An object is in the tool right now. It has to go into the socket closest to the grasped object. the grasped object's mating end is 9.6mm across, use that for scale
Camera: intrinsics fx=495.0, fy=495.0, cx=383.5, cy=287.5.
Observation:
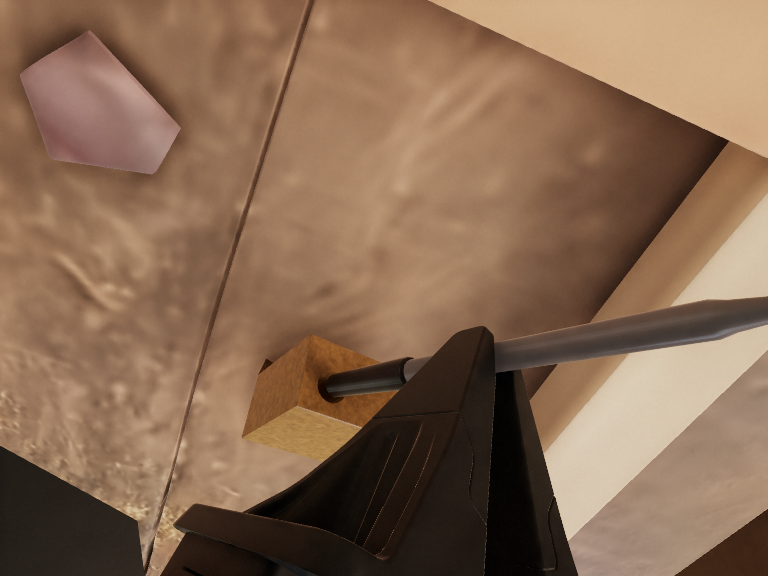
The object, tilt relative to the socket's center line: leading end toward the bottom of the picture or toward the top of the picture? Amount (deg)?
up, 11°
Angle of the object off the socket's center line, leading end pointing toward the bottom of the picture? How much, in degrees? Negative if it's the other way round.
-11
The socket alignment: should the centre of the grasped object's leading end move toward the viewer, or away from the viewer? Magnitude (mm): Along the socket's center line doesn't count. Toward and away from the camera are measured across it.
away, 0.4 mm
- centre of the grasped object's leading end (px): [333, 385]
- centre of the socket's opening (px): [332, 387]
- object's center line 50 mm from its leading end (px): [427, 369]
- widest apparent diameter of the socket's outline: 33 px
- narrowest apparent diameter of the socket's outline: 27 px
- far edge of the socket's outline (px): [343, 380]
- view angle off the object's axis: 34°
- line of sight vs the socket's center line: 34°
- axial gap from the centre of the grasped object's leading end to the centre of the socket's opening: 1.6 mm
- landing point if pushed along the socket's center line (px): [331, 387]
